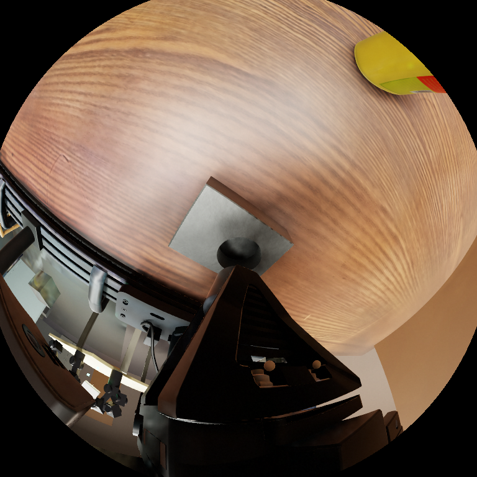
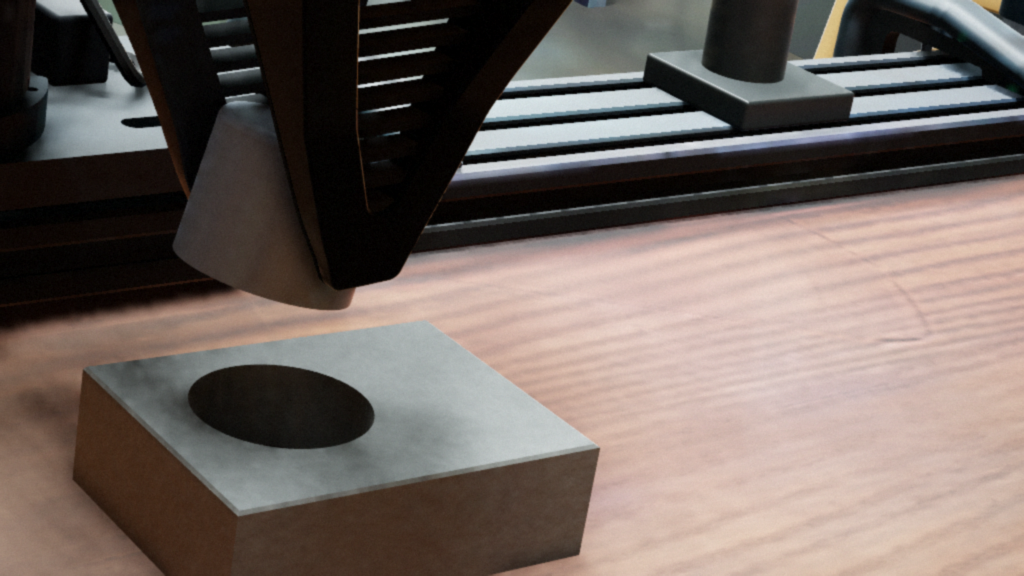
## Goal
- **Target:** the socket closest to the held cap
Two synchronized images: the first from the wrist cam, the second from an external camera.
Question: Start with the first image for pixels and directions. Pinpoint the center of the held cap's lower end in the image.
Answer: (239, 286)
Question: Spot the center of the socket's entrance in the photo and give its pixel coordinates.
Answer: (239, 256)
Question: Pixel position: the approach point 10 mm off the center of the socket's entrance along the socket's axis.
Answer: (239, 265)
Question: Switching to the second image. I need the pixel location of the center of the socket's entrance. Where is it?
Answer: (281, 405)
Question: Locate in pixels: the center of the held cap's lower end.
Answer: (262, 273)
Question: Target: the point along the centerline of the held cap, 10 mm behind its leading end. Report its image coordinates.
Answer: (280, 219)
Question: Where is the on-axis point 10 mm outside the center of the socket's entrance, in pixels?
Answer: (288, 353)
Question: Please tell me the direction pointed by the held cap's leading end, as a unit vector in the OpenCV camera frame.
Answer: [-0.33, 0.92, 0.20]
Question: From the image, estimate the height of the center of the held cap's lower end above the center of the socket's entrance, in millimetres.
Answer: 23
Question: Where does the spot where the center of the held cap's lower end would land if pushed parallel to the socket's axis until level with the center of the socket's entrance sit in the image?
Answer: (247, 394)
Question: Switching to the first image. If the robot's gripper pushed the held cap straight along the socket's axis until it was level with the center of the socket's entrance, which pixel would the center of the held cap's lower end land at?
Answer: (238, 263)
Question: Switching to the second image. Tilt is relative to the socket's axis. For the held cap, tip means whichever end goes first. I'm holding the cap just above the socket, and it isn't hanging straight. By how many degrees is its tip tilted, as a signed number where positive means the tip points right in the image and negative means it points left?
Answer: -11°
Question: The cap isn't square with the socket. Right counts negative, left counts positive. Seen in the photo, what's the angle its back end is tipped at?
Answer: -11°
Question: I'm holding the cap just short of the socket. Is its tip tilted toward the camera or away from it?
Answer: Toward the camera.
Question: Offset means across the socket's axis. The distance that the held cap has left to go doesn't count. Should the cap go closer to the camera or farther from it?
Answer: Closer
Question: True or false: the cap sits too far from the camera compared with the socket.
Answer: True
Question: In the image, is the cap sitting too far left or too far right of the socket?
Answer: Left
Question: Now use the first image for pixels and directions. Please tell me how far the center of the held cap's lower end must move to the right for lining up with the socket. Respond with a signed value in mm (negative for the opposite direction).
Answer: 0
